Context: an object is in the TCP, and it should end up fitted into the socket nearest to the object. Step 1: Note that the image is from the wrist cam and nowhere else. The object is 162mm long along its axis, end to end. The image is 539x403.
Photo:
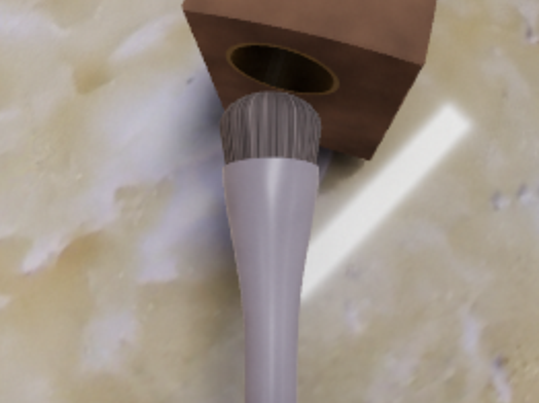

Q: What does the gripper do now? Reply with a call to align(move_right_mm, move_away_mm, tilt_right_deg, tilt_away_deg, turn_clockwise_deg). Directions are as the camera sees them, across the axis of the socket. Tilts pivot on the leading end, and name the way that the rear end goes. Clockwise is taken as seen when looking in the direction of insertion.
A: align(0.7, 2.0, -16, 2, 0)
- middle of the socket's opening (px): (281, 70)
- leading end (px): (269, 95)
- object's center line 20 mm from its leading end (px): (270, 210)
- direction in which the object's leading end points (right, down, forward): [0.00, -1.00, 0.00]
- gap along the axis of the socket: 6 mm
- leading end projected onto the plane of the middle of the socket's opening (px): (279, 64)
